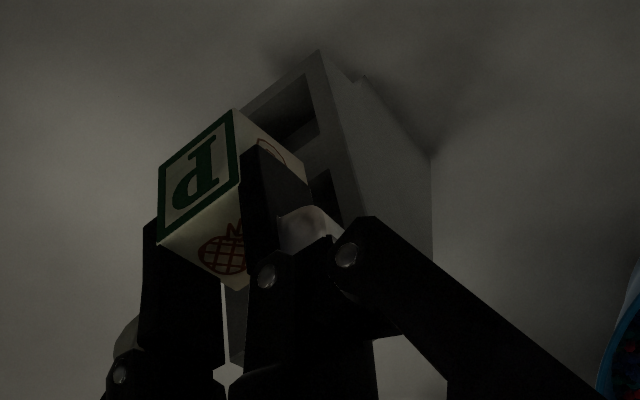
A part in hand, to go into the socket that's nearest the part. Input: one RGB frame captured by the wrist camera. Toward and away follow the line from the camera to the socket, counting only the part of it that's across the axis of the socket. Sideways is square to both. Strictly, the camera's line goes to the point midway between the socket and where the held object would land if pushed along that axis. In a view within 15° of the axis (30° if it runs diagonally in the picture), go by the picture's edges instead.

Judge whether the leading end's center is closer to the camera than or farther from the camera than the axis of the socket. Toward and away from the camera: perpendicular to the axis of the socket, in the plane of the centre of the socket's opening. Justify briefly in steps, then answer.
Leading end at [272, 226], socket at [292, 238]
Gap along the axis ≈ 6.1 mm
Pushed straight in, it lands at [286, 236]
Its miss has a component of 7.1 px farther from the camera
Scale that way ≈ 2.19 px/mm
Offset = 7.1 / 2.19 = 3.2 mm
Final answer: farther

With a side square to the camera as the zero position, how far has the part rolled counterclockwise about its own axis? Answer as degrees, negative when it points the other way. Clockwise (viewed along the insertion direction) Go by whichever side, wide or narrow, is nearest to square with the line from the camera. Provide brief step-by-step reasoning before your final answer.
Across its leading end, its midline runs from [234, 252] to [312, 198]
Square to the camera, that would run from [242, 270] to [301, 183]
So it's rolled about 33° clockwise
Final answer: -33

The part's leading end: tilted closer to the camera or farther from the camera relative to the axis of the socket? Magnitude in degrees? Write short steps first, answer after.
If it were straight, the part would be seen about 53° from end-on
It's seen about 54° from end-on
Its rear end leans 54 - 53 = 1° farther from the camera, so its leading end points closer to the camera
Final answer: closer, 1°
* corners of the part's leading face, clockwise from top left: [231, 216], [304, 163], [320, 238], [238, 293]
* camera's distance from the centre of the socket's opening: 18.6 cm
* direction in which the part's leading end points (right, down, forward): [0.62, 0.48, 0.62]
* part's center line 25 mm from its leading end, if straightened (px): [208, 181]
